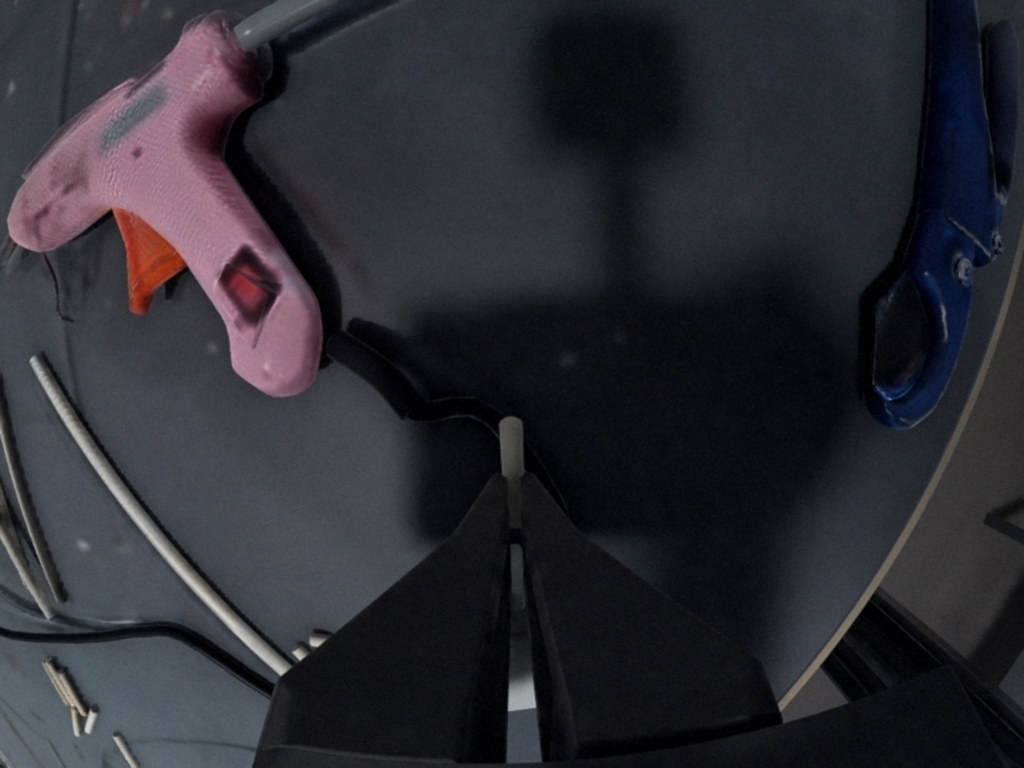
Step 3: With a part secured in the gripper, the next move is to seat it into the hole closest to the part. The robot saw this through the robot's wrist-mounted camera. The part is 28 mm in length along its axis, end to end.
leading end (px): [515, 523]
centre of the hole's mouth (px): [507, 601]
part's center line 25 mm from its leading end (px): [511, 433]
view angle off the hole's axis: 56.8°
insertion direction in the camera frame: [-0.10, 0.98, 0.15]
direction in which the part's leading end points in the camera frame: [0.04, 0.88, 0.47]
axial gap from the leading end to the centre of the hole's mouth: 0.0195 m
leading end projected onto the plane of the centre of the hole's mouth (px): [507, 593]
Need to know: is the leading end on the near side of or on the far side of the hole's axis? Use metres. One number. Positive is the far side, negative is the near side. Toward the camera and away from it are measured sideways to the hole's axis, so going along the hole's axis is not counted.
0.0036
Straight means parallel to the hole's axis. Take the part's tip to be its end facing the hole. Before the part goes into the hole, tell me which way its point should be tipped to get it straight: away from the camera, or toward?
Toward
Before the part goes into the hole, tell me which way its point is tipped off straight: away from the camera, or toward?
Away
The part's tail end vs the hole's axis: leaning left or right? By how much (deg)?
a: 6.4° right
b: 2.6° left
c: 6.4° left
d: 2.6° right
c
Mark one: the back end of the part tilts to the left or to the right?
left
